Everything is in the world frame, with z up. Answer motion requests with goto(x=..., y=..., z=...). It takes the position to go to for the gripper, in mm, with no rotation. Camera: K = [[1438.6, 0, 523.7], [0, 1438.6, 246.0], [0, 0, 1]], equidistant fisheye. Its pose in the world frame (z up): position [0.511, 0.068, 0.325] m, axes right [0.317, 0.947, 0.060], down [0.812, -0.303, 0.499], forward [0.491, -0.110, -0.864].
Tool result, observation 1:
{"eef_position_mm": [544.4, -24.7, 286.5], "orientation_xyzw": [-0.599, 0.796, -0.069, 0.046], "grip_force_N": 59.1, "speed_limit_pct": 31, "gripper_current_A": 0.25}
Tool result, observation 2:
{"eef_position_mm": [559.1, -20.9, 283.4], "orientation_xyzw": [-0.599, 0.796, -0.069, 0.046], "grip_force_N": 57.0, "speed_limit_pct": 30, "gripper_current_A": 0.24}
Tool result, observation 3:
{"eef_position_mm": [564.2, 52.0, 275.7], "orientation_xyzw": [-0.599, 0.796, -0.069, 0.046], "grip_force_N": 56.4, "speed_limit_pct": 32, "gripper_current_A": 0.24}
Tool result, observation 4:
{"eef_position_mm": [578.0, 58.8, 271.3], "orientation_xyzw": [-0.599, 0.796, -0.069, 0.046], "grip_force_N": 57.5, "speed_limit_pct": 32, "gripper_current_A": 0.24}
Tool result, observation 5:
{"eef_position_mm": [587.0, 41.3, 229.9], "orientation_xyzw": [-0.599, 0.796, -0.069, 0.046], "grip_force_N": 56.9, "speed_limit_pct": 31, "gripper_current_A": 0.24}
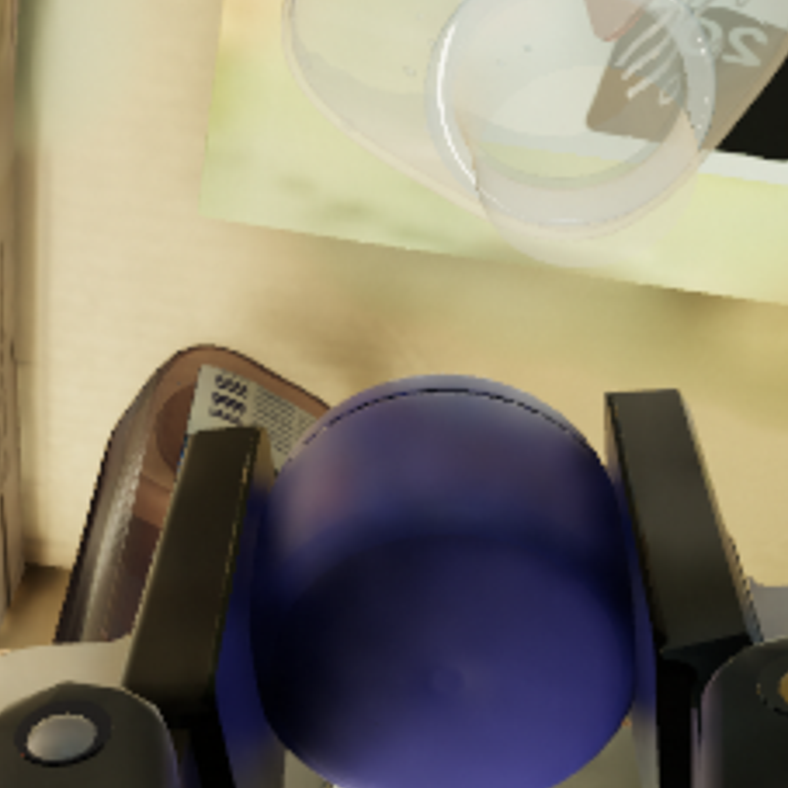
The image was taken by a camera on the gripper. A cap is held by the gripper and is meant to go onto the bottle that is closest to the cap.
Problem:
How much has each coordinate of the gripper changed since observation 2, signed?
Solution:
[27.9, 62.2, -53.5]
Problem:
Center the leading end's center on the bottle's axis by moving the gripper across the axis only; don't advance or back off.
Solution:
goto(x=578.8, y=60.4, z=229.9)
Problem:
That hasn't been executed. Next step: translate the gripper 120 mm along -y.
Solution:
goto(x=587.0, y=-78.7, z=229.9)
